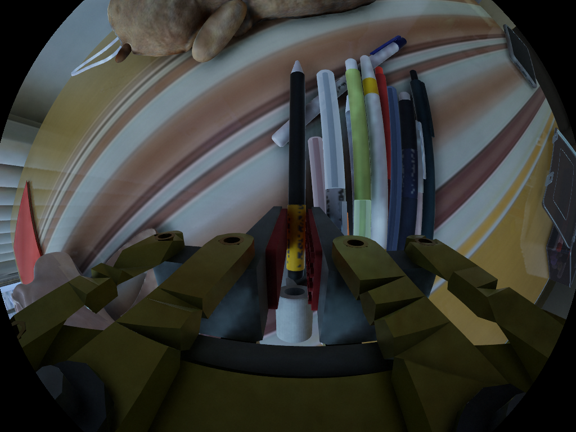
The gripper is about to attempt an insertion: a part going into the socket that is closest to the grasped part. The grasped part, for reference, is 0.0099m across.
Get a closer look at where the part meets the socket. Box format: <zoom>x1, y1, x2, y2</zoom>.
<zoom>220, 200, 340, 320</zoom>
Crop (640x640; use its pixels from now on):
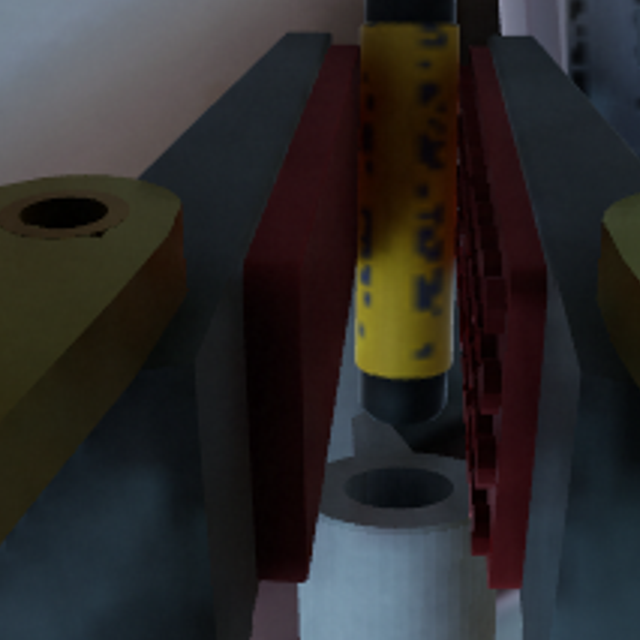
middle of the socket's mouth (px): [398, 487]
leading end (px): [402, 413]
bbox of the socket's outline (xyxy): [342, 467, 454, 509]
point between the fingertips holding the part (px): [408, 153]
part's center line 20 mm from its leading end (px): [406, 227]
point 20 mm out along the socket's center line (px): [399, 290]
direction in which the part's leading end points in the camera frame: [-0.01, 1.00, 0.04]
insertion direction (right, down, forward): [0.00, 1.00, 0.03]
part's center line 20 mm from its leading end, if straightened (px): [402, 226]
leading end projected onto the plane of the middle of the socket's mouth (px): [402, 455]
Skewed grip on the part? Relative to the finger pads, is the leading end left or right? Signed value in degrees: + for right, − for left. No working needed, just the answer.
0
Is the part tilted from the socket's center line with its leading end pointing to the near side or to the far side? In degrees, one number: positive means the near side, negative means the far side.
-1
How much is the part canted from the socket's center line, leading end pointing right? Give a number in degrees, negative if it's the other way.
-1
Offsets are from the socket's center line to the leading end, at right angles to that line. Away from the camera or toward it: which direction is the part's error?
Away from the camera.
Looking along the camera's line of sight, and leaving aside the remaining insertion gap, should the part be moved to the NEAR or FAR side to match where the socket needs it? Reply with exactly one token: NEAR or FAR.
NEAR
